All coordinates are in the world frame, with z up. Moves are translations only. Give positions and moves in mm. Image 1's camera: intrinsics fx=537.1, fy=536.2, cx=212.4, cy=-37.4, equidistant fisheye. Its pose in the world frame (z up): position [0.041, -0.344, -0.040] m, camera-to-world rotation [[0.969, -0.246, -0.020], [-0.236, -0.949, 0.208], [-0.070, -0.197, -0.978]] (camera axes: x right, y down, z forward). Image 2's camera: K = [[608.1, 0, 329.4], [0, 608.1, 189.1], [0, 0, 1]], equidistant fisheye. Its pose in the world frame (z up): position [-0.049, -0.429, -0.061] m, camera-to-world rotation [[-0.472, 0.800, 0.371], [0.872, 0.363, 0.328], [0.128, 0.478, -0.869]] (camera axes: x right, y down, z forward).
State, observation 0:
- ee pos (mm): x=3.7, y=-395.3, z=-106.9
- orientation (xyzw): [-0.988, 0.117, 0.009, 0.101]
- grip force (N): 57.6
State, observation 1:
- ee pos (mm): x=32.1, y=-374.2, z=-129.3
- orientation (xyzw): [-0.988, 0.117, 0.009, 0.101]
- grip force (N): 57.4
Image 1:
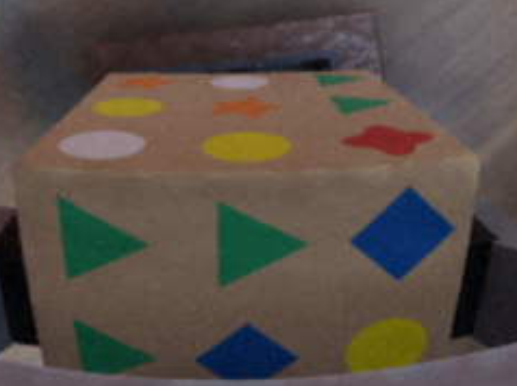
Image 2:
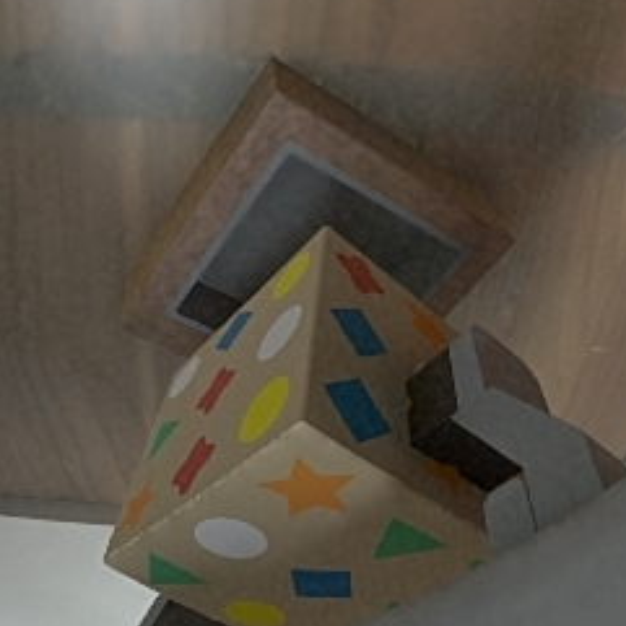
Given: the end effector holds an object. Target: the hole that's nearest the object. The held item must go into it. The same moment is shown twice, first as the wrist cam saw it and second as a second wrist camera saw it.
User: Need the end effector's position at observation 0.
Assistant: x=3.7, y=-395.3, z=-106.9
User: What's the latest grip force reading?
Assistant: 57.4 N
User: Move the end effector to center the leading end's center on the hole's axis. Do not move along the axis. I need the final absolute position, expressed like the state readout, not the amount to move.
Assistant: x=31.3, y=-375.0, z=-129.3
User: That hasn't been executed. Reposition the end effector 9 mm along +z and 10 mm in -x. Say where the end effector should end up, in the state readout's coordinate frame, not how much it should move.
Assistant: x=22.1, y=-374.2, z=-120.3
